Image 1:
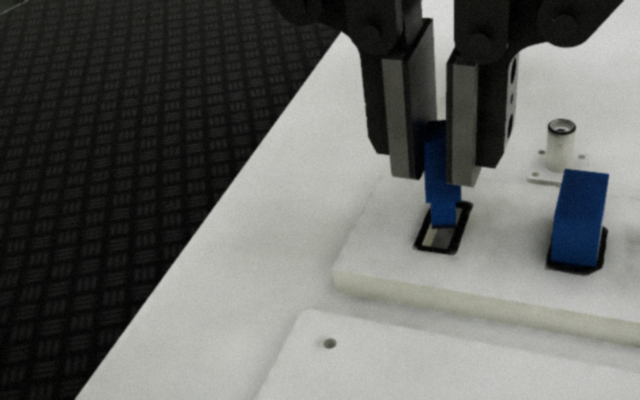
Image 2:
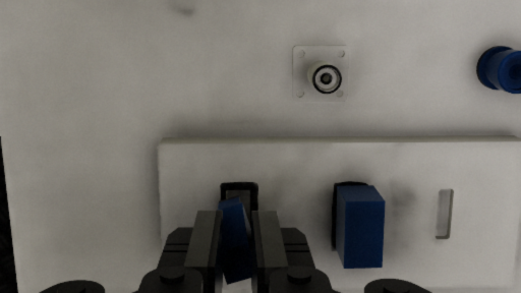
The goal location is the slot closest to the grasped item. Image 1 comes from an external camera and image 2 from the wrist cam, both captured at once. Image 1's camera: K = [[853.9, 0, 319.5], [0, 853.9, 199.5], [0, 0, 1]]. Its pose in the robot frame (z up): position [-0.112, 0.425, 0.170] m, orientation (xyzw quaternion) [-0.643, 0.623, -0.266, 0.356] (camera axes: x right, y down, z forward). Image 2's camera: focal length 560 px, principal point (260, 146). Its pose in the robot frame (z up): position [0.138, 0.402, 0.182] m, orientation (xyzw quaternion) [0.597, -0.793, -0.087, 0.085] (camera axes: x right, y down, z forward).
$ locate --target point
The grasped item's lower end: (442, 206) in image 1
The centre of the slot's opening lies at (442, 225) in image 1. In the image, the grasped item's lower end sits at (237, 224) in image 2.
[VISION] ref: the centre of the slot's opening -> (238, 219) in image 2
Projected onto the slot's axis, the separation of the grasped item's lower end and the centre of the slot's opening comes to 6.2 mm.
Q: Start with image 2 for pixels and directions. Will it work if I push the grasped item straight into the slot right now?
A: No. Twist the grasped item 17° clockwise, as seen from its rear end. Then slide it straight in.

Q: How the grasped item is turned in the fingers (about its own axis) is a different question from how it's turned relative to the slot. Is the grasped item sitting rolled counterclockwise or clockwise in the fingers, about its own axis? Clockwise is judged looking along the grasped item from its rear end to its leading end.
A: Counterclockwise
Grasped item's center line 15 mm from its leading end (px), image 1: (441, 163)
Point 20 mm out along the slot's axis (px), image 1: (441, 167)
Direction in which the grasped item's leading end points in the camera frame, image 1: [0.11, 0.77, 0.63]
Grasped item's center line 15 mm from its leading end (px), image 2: (237, 246)
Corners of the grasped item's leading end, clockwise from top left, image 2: (218, 201), (239, 195), (256, 247), (236, 253)
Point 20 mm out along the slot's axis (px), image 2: (237, 244)
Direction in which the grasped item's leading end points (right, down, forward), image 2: [-0.04, -0.27, 0.96]
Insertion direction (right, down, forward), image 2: [-0.03, -0.24, 0.97]
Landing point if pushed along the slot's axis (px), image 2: (237, 217)
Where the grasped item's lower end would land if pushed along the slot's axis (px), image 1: (442, 224)

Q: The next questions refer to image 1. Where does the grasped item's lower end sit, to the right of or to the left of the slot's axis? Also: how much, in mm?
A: 0.0 mm

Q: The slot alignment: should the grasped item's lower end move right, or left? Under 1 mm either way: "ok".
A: ok
